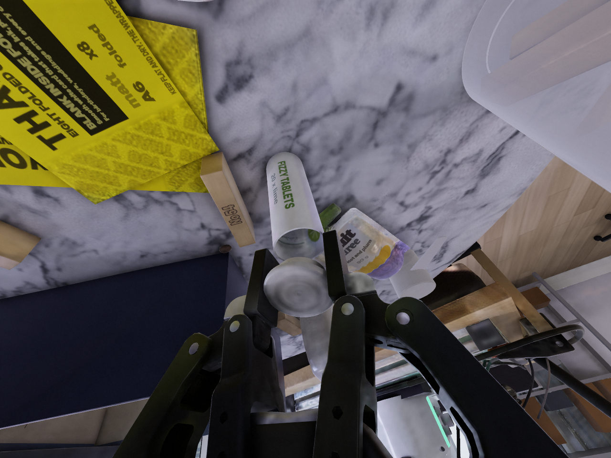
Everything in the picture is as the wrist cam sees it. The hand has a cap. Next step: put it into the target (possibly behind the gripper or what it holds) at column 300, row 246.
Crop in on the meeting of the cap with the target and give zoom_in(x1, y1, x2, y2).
zoom_in(230, 200, 360, 330)
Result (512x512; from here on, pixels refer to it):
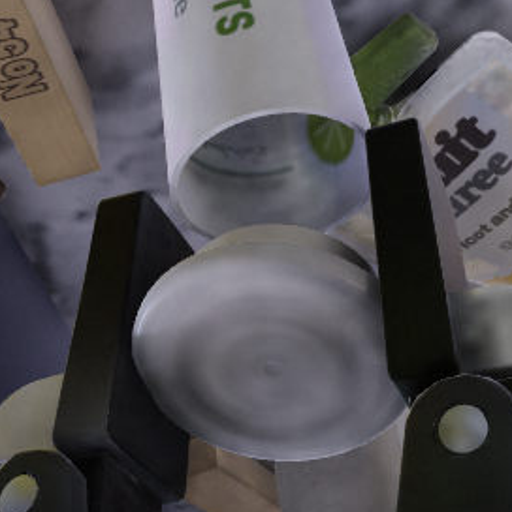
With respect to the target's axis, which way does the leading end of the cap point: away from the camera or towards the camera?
Away
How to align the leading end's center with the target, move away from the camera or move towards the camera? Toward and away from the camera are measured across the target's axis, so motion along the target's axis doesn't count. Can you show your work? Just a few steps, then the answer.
Leading end at (282, 306), target at (277, 182)
Gap along the axis ≈ 16.4 mm
Pushed straight in, it lands at (263, 209)
Its miss has a component of 24.0 px away from the camera
Scale that way ≈ 4.44 px/mm
Offset = 24.0 / 4.44 = 5.4 mm
=> Towards
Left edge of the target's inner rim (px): (178, 202)
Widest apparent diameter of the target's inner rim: 200 px
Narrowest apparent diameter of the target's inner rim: 127 px
